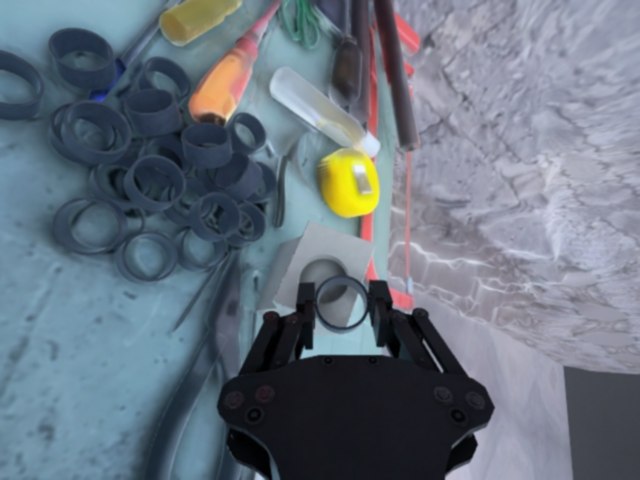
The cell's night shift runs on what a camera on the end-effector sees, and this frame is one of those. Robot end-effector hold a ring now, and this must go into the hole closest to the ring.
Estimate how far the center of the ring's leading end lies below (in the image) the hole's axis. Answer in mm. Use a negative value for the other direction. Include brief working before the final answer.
Leading end at [340, 307], hole at [323, 278]
Gap along the axis ≈ 12.1 mm
Pushed straight in, it lands at [339, 310]
Its miss has a component of 32.8 px down in the image
Scale that way ≈ 1.59 px/mm
Offset = 32.8 / 1.59 = 20.6 mm
Answer: 20.6
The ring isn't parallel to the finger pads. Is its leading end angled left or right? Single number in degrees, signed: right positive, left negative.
0
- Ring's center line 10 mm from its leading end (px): [341, 303]
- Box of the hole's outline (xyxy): [298, 254, 348, 303]
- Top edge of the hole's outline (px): [323, 254]
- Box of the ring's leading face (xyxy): [315, 282, 366, 333]
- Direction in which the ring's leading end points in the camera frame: [0.02, 0.39, 0.92]
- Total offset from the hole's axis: 22.9 mm
